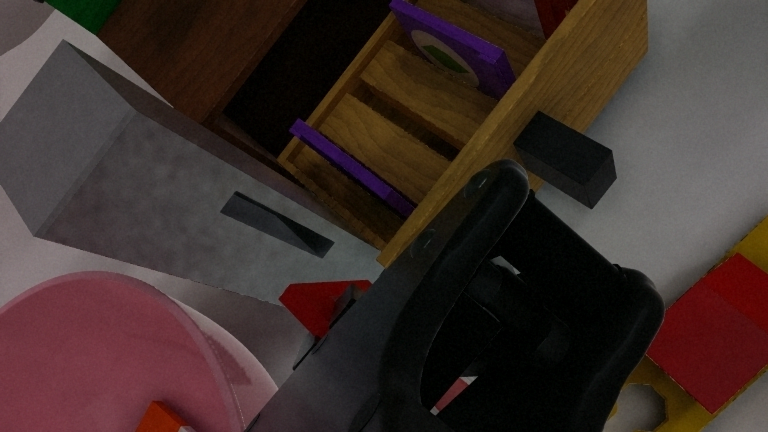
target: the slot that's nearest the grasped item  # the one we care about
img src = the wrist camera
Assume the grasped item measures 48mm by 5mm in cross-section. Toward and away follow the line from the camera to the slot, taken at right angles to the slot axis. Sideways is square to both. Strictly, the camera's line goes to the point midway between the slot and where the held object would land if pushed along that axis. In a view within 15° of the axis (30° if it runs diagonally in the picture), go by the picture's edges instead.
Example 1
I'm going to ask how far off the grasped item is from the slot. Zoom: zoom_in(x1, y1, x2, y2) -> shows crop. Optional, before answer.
zoom_in(190, 82, 540, 432)
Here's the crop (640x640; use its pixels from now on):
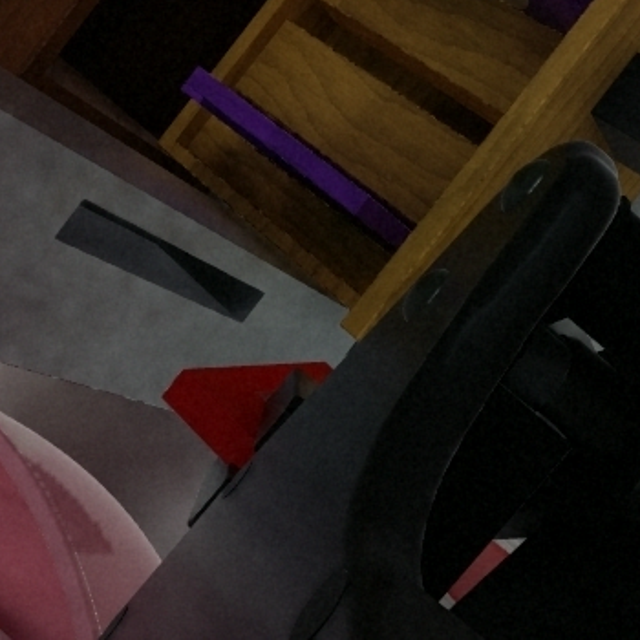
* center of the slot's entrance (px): (173, 269)
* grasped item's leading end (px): (254, 376)
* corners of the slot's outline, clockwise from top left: (83, 198), (265, 293), (242, 323), (53, 238)
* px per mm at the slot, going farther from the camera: 3.9
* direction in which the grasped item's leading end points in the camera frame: [-0.71, -0.62, 0.32]
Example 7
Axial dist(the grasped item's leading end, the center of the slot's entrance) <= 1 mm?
no
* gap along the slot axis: 22.4 mm
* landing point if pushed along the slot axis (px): (166, 291)
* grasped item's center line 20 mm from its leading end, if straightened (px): (344, 463)
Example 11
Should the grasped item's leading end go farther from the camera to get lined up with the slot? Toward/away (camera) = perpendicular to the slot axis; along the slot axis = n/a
no
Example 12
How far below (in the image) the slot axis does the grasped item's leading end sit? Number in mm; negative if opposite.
3.2
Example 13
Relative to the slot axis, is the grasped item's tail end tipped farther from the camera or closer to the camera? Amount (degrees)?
13° farther
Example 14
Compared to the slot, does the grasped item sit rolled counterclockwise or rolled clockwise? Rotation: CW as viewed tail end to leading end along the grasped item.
counterclockwise
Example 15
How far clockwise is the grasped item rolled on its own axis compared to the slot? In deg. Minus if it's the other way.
-7
